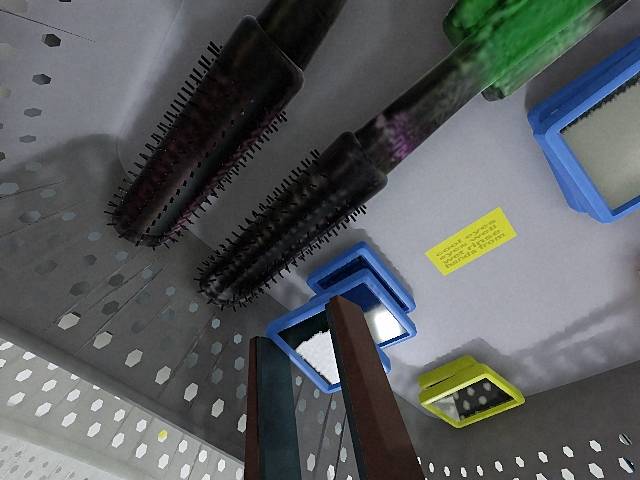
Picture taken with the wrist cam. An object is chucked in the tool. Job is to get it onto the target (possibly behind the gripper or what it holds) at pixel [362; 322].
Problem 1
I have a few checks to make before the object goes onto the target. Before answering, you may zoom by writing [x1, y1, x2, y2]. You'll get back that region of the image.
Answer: [200, 150, 500, 450]
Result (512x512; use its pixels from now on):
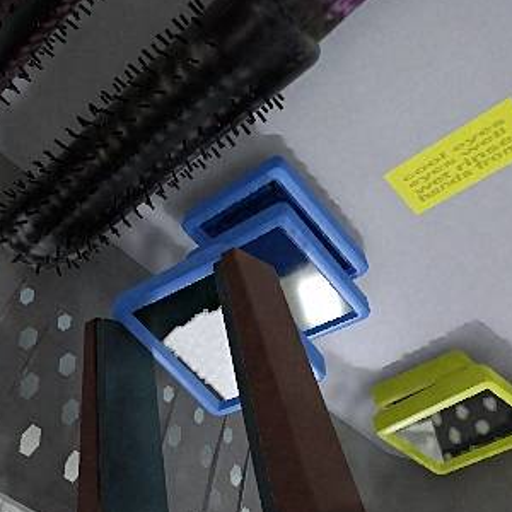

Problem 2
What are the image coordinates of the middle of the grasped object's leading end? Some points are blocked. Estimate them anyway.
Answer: (220, 327)

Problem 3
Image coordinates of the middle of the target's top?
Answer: (276, 293)

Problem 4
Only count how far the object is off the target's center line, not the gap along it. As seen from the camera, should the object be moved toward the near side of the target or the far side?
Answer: far

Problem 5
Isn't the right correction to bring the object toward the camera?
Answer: No

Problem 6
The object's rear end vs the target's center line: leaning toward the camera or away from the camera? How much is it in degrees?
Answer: Toward, 2°

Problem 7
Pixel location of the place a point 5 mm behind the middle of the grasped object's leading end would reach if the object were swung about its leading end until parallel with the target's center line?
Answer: (219, 341)

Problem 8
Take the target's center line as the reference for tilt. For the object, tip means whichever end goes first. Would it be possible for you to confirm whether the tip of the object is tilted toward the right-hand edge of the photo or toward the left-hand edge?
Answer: It is tilted toward the right-hand edge.

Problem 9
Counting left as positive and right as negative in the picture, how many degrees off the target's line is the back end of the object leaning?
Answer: 2°

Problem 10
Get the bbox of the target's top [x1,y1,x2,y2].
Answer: [179, 211, 373, 359]

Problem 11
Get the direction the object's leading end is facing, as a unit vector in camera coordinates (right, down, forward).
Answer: [0.14, -0.45, 0.88]

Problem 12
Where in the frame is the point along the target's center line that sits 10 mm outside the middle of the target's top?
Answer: (278, 317)

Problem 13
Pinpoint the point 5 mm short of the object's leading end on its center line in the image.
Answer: (218, 340)

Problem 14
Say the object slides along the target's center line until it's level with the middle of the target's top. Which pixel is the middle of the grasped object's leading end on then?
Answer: (224, 286)

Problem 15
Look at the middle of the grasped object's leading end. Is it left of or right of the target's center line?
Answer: Left

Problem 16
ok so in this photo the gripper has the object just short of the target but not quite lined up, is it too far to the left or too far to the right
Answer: too far to the left

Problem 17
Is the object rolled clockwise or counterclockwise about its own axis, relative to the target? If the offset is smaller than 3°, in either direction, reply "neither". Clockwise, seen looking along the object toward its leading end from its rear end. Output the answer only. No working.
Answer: neither
